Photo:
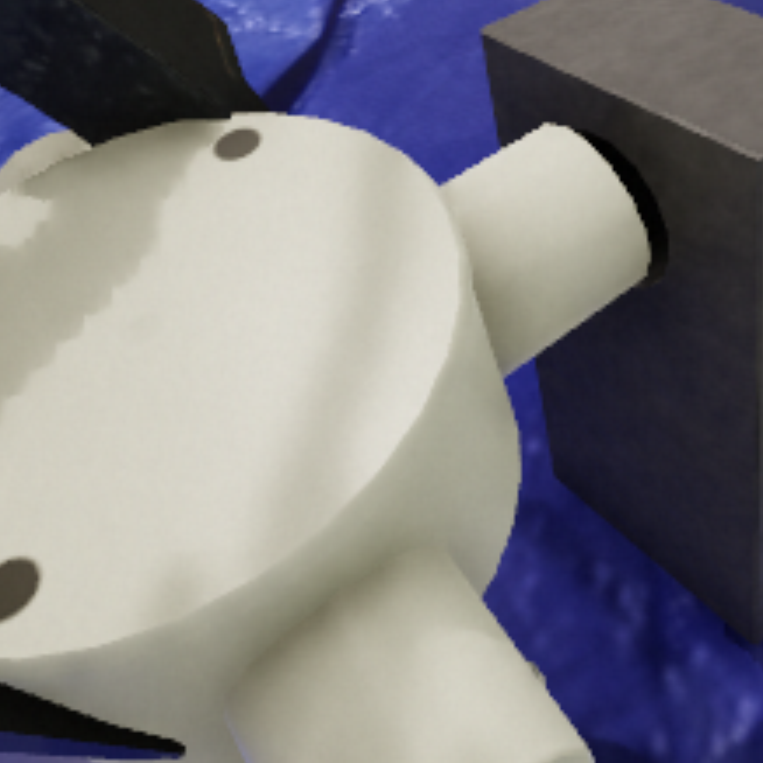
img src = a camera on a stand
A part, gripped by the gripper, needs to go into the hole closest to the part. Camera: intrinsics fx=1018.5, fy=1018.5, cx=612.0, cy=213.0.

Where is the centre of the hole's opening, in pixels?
(605, 210)

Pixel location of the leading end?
(593, 201)

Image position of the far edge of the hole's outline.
(568, 232)

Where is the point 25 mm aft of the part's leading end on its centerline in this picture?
(439, 302)

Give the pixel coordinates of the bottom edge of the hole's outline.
(651, 287)

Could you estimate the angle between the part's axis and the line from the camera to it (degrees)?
69

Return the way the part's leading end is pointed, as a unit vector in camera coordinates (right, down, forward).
[0.78, -0.51, 0.37]

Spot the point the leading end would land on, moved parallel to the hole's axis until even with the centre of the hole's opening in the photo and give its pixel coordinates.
(619, 186)

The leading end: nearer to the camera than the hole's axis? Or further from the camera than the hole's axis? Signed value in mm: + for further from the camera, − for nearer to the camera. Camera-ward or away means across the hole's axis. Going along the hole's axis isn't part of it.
-7

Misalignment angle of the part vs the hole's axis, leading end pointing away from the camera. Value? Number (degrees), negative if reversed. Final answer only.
-10

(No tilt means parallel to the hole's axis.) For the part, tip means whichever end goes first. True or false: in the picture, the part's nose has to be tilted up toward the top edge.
False
